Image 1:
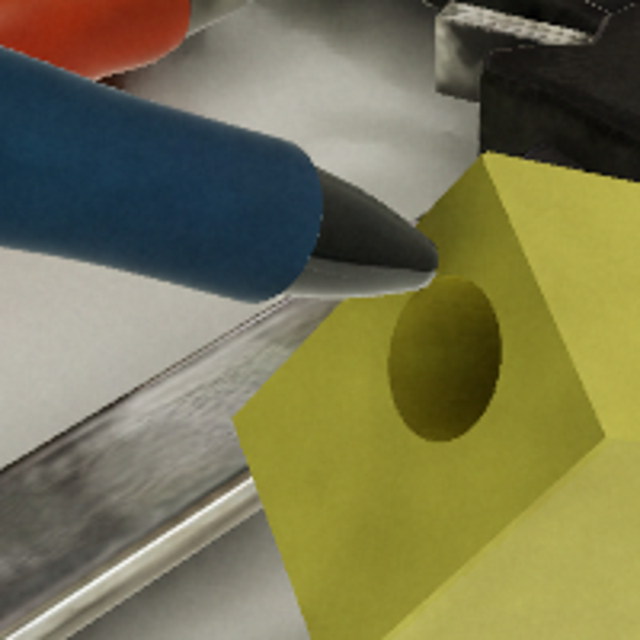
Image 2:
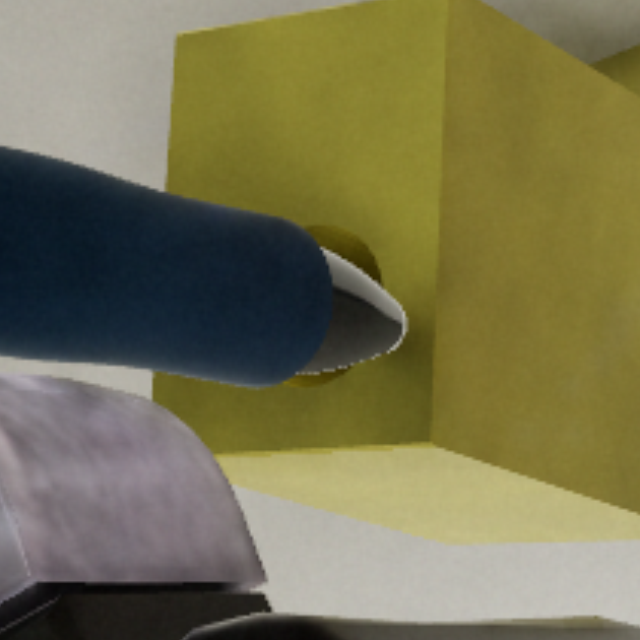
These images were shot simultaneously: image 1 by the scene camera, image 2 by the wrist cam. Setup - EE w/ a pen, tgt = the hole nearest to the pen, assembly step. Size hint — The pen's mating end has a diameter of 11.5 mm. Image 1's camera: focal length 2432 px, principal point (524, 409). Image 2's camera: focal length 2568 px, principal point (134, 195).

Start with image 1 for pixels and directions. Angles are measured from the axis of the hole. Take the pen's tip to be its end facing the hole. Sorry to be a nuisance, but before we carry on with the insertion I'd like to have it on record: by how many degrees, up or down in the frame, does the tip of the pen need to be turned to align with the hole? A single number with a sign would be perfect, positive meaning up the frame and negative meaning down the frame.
+4.4°
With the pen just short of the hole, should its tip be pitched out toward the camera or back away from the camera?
Out toward the camera
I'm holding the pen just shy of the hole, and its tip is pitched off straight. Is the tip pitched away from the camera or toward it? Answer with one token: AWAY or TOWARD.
AWAY
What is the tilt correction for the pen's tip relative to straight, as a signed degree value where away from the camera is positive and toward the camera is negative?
-4.1°
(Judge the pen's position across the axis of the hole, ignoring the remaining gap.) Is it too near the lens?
No
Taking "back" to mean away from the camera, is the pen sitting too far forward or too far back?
too far back
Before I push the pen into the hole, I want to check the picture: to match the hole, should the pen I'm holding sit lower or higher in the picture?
lower
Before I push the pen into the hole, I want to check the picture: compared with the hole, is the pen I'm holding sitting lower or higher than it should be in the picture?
higher
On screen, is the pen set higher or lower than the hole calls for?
higher
